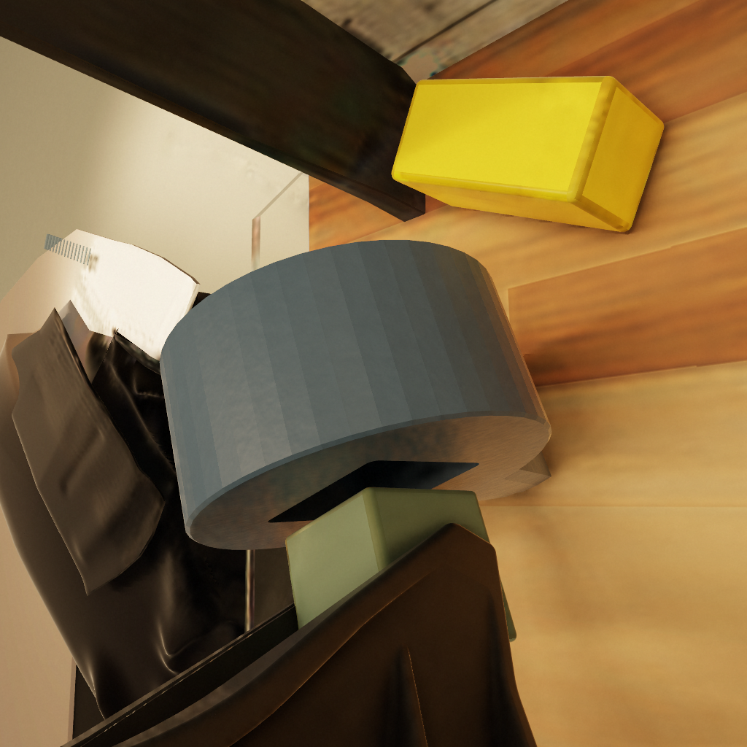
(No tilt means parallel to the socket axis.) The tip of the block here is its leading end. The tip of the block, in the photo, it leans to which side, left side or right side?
right
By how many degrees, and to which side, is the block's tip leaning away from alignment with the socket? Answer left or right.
3 degrees, right
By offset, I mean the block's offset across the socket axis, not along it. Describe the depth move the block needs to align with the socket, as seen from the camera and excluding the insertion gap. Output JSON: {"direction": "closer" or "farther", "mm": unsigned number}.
{"direction": "closer", "mm": 1.8}
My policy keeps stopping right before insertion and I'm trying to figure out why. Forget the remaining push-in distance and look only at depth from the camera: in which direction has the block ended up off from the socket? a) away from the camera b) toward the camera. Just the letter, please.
a
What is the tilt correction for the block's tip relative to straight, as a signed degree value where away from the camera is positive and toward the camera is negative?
-3°
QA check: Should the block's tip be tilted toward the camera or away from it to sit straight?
The tip should be tilted 3° toward the camera.
